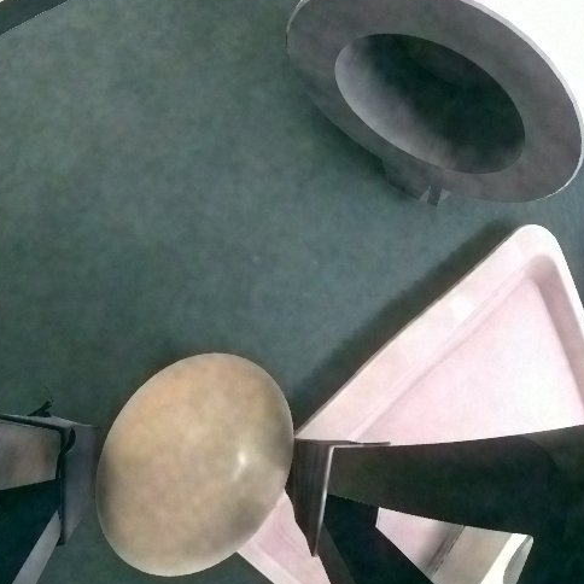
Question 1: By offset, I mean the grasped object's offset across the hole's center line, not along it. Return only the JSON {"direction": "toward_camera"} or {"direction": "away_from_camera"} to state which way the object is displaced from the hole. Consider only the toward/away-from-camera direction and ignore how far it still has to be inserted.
{"direction": "away_from_camera"}
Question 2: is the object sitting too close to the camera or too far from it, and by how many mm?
too far from the camera, 9.1 mm
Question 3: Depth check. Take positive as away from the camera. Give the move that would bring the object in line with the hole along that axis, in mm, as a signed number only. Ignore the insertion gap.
-9.1
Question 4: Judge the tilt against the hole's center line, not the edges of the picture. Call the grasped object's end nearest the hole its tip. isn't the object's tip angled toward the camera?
yes
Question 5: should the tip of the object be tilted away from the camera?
yes
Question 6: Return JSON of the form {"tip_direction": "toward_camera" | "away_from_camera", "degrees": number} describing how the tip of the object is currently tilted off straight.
{"tip_direction": "toward_camera", "degrees": 9}
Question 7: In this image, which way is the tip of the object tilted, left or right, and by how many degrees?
Left, 3 degrees
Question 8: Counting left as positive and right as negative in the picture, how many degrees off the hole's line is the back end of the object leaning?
-3°
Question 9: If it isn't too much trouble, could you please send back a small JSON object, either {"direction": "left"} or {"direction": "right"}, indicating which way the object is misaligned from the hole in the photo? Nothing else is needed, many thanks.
{"direction": "left"}
